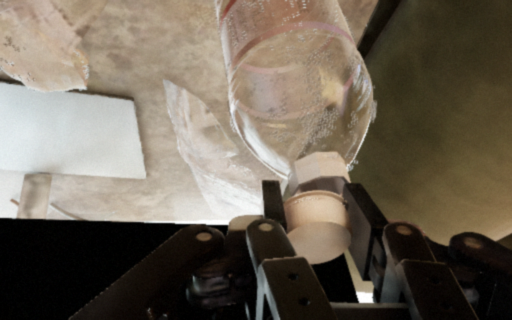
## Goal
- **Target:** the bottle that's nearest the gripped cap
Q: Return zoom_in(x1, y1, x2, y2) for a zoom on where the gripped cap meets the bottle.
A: zoom_in(220, 140, 370, 290)
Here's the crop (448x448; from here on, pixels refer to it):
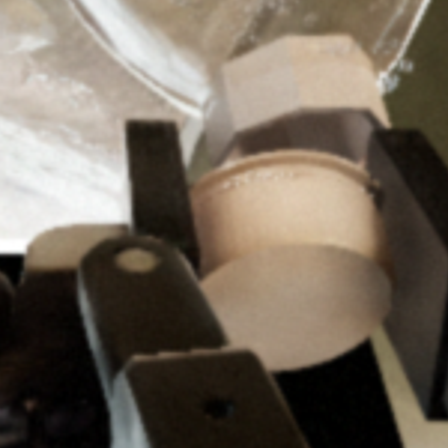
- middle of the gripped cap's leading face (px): (272, 226)
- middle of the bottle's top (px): (301, 151)
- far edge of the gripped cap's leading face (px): (289, 292)
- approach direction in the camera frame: [-0.14, -0.84, 0.53]
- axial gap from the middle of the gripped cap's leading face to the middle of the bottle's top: 0.99 cm
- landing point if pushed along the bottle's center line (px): (257, 161)
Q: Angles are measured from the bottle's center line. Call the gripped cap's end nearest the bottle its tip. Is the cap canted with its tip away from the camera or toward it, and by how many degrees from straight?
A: Tip away from the camera, 16°
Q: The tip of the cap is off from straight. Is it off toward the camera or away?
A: away
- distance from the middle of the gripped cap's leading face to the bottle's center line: 0.61 cm
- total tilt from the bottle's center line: 16°
